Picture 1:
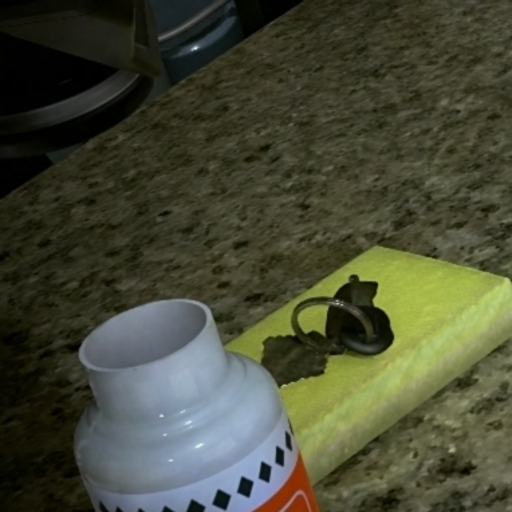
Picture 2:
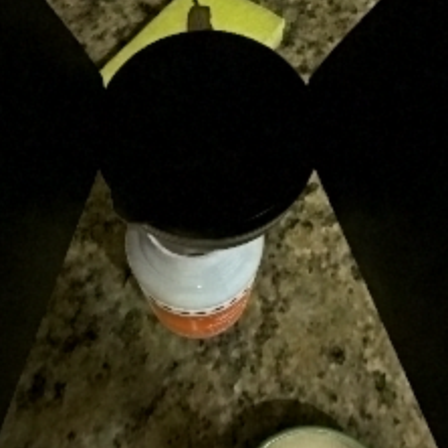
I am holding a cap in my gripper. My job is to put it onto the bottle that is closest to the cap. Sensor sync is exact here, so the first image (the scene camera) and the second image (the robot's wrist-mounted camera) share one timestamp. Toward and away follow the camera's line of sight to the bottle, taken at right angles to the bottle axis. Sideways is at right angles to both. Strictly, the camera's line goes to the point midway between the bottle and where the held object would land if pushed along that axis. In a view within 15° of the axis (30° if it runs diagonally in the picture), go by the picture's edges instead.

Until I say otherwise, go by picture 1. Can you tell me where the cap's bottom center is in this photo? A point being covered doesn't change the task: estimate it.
[61, 107]
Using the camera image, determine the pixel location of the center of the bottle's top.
[145, 334]
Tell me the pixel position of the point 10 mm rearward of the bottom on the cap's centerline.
[43, 64]
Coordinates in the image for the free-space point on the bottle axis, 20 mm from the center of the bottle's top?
[117, 259]
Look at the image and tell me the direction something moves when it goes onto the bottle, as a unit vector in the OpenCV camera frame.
[0.20, 0.86, 0.47]
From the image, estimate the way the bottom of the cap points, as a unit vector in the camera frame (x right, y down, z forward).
[0.20, 0.80, 0.56]
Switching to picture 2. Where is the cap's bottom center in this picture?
[207, 150]
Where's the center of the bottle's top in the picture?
[193, 211]
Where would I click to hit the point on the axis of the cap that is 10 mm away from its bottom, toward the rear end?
[208, 130]
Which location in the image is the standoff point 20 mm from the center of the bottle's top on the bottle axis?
[190, 186]
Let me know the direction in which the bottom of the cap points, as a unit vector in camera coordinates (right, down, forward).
[-0.05, 0.40, 0.92]
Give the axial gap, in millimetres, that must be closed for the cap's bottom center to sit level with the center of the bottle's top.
61.4 mm
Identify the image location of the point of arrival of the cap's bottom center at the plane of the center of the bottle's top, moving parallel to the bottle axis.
[209, 243]
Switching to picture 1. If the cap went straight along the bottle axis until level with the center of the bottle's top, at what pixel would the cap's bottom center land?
[153, 355]
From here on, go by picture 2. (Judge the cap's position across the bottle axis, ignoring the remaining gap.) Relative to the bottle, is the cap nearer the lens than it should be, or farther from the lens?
Nearer
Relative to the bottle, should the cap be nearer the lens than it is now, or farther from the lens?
Farther
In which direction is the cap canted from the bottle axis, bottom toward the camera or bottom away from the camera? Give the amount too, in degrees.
6 degrees away
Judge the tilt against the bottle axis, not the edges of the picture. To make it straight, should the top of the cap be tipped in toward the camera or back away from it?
It should be tipped 6 degrees back away from the camera.
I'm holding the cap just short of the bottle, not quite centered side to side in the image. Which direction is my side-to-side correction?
Leftward.
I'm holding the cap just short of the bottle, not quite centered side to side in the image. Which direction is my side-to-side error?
Rightward.
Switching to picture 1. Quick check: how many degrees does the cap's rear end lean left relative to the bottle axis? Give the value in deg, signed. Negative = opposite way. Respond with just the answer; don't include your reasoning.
2
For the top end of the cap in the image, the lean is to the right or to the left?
left
